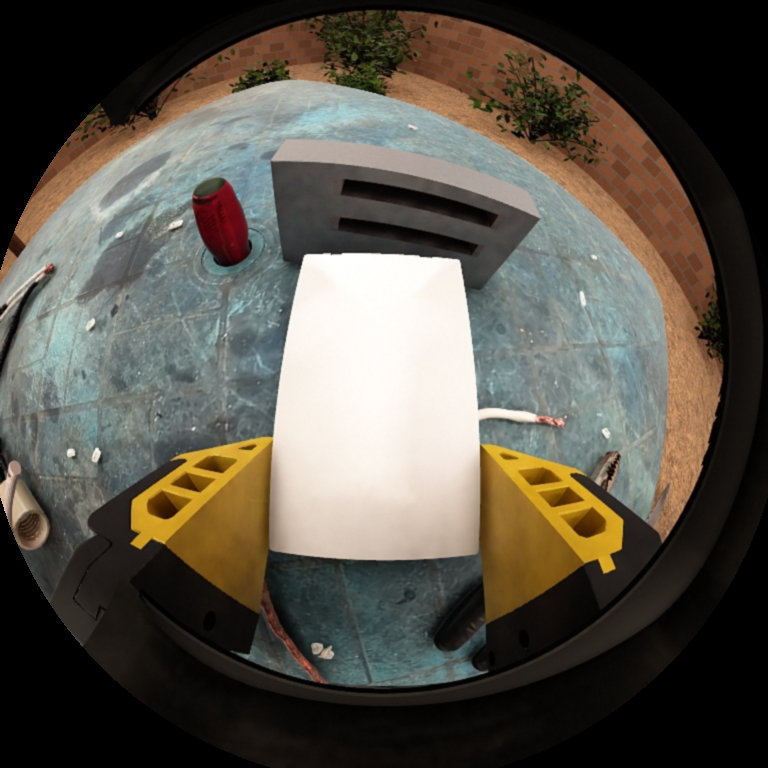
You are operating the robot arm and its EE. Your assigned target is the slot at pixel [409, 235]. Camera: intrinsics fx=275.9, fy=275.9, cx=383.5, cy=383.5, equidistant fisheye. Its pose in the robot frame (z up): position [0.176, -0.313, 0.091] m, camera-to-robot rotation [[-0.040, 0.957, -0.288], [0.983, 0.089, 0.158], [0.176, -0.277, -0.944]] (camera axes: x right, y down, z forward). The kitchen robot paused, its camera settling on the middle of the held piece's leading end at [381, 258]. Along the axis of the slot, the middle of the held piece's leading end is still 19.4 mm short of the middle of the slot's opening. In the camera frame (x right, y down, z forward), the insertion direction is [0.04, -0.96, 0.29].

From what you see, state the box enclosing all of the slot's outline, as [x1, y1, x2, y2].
[337, 218, 478, 253]
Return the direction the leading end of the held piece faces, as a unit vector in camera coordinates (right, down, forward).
[0.02, -0.95, 0.31]
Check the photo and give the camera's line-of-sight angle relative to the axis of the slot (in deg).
42 degrees
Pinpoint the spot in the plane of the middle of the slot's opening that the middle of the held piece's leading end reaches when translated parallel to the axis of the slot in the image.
[383, 231]
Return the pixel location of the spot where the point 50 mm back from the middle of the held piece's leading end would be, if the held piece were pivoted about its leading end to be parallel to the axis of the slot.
[375, 357]
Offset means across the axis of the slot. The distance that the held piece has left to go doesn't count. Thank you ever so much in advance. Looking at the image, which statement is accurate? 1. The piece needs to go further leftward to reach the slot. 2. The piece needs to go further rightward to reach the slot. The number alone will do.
2
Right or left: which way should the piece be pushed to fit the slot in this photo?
It should be pushed to the right.
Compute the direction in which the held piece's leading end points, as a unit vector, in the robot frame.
[-1.00, -0.02, -0.03]
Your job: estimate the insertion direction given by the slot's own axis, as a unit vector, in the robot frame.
[-1.00, 0.00, 0.00]
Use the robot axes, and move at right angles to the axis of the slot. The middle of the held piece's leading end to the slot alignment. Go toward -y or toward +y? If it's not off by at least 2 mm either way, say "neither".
+y
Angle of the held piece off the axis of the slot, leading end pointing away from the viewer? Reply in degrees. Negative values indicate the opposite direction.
1
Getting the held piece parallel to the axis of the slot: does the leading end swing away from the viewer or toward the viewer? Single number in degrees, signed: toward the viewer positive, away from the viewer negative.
1
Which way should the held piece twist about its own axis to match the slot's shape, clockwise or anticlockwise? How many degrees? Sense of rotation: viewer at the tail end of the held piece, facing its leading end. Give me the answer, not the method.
clockwise, 10 degrees
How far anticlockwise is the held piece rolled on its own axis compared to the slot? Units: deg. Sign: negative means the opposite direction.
10
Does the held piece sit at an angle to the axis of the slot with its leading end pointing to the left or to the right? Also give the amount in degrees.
left, 1 degree
